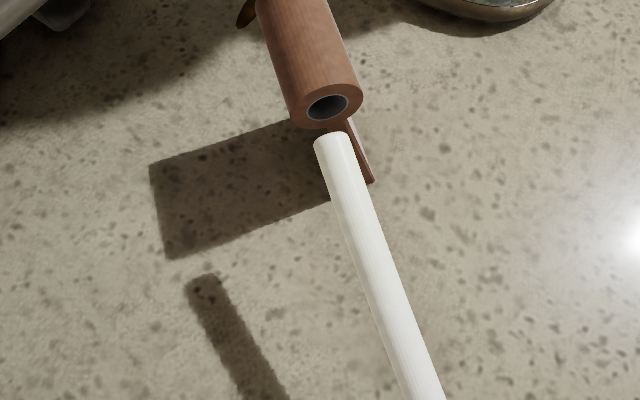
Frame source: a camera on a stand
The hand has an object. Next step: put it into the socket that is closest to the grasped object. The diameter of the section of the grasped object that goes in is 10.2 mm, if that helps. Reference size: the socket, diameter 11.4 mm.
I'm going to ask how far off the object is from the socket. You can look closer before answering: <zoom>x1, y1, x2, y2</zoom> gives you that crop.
<zoom>210, 70, 400, 260</zoom>
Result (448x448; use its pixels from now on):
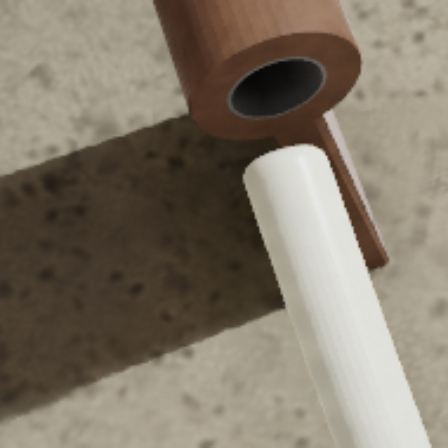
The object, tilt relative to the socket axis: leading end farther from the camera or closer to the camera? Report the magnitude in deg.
closer, 16°
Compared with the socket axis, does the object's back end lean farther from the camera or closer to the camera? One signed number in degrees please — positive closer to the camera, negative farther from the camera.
-16
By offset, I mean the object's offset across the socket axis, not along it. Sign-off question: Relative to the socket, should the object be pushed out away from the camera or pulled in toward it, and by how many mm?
Out away from the camera, 2.8 mm
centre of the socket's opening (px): (277, 89)
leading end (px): (280, 154)
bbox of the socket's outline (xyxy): [231, 59, 322, 116]
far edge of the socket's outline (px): (285, 112)
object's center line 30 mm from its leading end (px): (362, 404)
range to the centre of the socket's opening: 15.3 cm
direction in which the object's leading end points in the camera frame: [-0.31, -0.95, 0.10]
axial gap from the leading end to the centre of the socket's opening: 1.00 cm
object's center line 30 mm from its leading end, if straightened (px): (364, 391)
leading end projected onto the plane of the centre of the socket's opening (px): (255, 84)
